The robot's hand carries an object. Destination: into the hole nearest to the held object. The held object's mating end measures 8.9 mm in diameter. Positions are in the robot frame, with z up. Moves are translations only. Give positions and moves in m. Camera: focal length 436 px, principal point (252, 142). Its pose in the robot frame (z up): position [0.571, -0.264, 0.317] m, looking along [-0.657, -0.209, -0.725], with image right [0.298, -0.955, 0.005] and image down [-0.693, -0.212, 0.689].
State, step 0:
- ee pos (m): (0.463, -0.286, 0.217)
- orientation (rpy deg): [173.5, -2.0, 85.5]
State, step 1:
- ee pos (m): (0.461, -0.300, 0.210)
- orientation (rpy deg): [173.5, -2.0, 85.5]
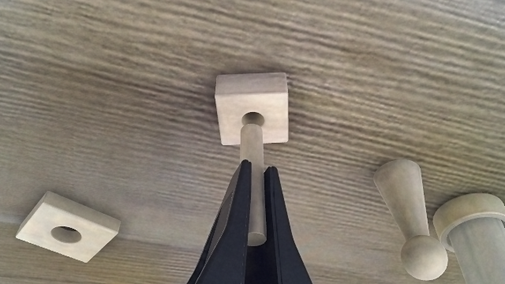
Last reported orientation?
[173.5, -2.0, 85.5]
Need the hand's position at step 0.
(0.463, -0.286, 0.217)
